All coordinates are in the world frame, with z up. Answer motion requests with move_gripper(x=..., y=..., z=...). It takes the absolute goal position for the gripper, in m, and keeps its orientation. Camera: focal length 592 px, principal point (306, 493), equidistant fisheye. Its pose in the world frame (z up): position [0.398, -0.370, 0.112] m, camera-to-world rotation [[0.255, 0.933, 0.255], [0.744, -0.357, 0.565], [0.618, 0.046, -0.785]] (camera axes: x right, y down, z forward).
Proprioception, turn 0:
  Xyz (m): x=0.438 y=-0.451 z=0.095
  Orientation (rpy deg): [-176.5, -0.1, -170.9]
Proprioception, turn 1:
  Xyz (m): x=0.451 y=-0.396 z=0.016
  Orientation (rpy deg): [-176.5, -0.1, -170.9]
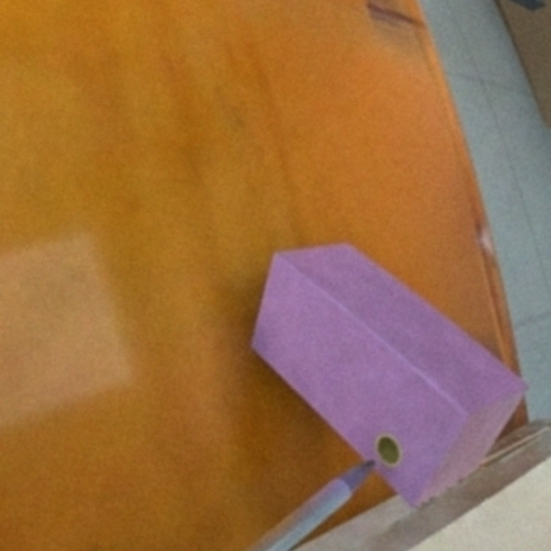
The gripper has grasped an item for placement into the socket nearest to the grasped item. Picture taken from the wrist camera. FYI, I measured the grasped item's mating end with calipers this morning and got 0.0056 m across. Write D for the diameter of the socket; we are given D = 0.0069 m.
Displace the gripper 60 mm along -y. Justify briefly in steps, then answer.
Now at x=0.451 y=-0.396 z=0.016
Move by x=0.000 y=-0.060 z=0.000
x: 0.451 + 0.000 = 0.451
y: -0.396 - 0.060 = -0.456
z: 0.016 + 0.000 = 0.016
Answer: move_gripper(x=0.451, y=-0.456, z=0.016)
